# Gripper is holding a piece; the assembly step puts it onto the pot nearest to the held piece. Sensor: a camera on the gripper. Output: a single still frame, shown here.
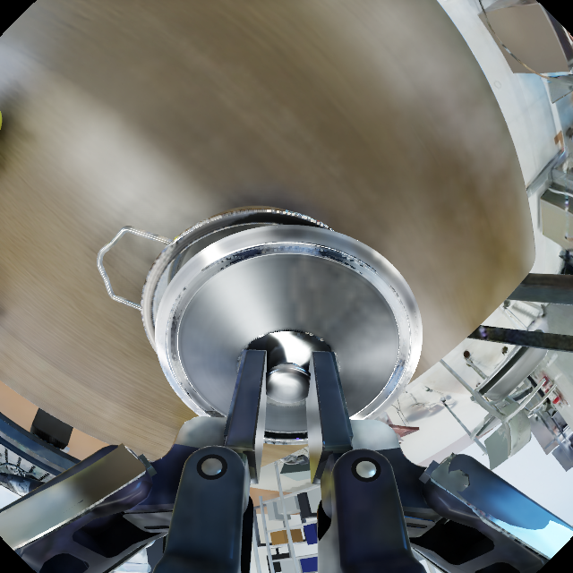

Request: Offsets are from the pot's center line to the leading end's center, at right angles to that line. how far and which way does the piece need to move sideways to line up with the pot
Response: 9 mm left
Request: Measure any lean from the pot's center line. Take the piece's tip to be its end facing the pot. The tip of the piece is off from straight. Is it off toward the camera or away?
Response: away
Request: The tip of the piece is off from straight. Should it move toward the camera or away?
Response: toward
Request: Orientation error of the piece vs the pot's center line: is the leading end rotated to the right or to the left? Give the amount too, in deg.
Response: 9° right
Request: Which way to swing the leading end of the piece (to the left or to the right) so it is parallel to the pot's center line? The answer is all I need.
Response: Left
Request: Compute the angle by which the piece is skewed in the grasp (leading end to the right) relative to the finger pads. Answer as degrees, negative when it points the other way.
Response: 0
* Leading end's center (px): (288, 365)
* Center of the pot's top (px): (259, 329)
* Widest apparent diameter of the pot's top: 233 px
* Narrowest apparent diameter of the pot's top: 187 px
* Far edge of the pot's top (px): (273, 396)
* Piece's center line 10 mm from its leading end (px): (288, 384)
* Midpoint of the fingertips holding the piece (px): (288, 374)
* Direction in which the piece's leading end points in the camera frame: [0.01, -0.38, 0.93]
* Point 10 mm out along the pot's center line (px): (261, 345)
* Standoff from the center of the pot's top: 21 mm
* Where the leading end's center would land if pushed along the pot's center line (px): (280, 326)
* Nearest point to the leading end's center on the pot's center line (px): (264, 368)
